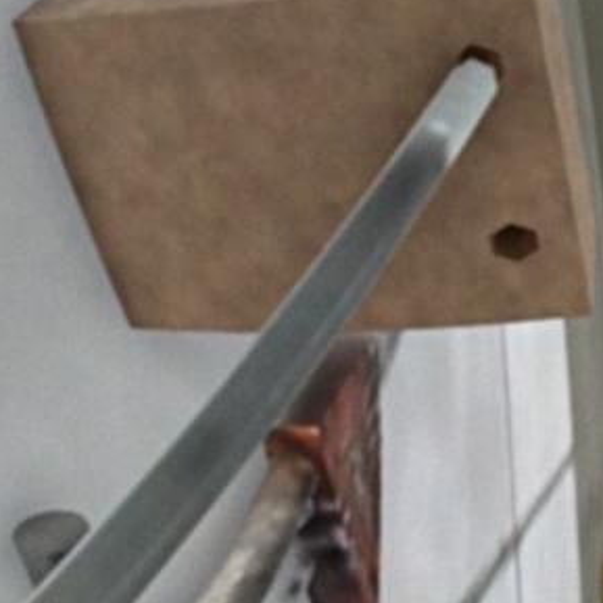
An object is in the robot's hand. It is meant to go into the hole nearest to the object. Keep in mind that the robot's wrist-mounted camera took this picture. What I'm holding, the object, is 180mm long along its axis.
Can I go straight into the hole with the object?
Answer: No. Swing the object's tail end 11° to the right and 4° toward the viewer, pivoting on its leading end. Then guide it straight in.
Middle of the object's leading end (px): [476, 78]
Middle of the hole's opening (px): [476, 68]
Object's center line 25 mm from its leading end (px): [411, 184]
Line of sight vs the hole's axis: 29°
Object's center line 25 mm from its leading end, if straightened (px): [452, 182]
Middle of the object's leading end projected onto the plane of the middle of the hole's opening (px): [478, 68]
